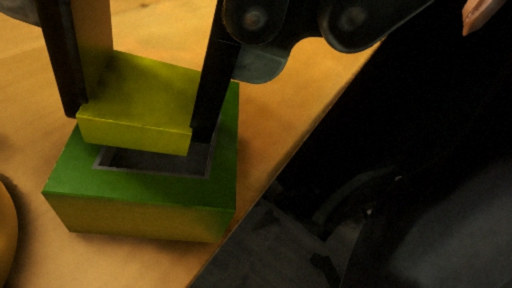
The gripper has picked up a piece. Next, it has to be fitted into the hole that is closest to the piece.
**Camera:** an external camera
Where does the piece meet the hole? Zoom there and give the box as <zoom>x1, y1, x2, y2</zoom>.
<zoom>20, 0, 270, 250</zoom>
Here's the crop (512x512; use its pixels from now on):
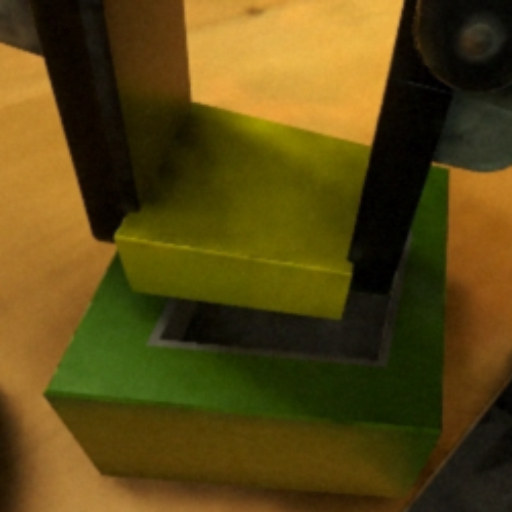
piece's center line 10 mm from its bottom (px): (267, 204)

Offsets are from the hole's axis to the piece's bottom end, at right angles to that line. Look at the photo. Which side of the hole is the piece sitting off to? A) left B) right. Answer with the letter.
A

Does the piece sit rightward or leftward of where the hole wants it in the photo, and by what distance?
Leftward, 5.0 mm

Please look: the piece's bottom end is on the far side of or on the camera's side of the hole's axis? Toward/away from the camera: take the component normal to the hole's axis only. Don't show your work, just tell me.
far side

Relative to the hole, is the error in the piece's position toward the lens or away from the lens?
Away from the lens
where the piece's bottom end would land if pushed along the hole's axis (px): (267, 260)
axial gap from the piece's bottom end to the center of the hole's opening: 4.4 mm
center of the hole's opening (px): (298, 279)

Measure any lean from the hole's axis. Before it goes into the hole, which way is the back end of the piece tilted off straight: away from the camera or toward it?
The back end is tilted 5° toward the camera.

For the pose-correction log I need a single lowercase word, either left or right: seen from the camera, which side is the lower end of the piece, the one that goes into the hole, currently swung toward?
left

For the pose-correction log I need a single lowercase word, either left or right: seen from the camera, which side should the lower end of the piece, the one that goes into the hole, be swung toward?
right
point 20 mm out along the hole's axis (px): (301, 194)
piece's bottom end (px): (266, 243)
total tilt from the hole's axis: 5°
